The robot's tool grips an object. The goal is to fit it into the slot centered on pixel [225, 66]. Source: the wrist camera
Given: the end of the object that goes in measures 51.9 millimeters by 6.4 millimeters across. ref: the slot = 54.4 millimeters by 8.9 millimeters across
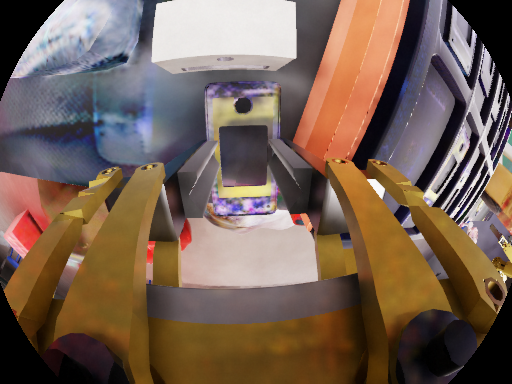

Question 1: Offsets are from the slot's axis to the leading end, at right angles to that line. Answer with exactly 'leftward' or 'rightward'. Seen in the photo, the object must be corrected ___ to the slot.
leftward
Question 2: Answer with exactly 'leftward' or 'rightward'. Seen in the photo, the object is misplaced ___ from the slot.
rightward
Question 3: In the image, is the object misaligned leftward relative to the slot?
No
